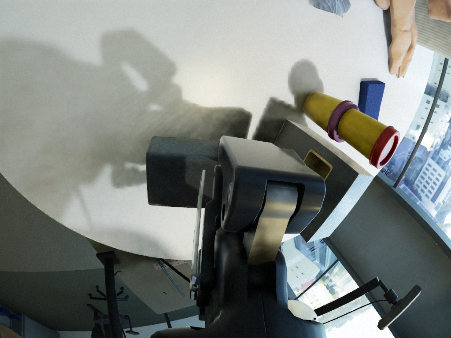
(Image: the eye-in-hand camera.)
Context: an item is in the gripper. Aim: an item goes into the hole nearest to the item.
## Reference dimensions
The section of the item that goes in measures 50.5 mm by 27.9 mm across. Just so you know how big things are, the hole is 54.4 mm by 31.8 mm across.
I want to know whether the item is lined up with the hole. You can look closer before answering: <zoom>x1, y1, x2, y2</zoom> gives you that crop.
<zoom>110, 68, 380, 338</zoom>
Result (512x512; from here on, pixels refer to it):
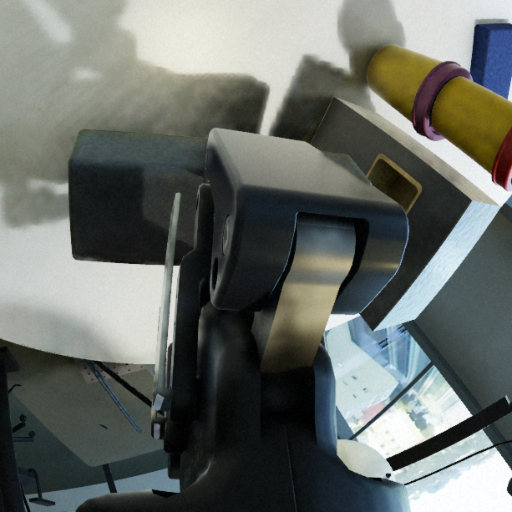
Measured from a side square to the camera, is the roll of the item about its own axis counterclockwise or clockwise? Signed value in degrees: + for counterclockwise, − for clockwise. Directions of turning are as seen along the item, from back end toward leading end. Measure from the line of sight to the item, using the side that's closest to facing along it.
-36
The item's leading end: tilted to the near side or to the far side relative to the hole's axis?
near side
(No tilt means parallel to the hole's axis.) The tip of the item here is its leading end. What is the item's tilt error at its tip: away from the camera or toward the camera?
The tip is off by 17° toward the camera.
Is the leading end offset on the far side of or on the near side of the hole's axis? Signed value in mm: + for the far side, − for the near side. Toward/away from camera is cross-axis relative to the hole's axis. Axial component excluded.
-0.5
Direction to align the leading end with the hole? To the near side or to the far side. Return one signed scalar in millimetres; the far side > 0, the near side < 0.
+0.5
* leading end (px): (343, 211)
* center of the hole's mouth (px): (373, 214)
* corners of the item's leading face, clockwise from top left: (349, 153), (375, 184), (336, 267), (318, 232)
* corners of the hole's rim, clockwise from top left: (379, 156), (419, 190), (364, 272), (332, 235)
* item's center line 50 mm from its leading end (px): (247, 206)
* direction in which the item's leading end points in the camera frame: [0.97, 0.06, 0.23]
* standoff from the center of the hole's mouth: 25.4 mm
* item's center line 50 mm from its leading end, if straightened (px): (263, 204)
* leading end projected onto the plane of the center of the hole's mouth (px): (374, 213)
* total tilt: 17°
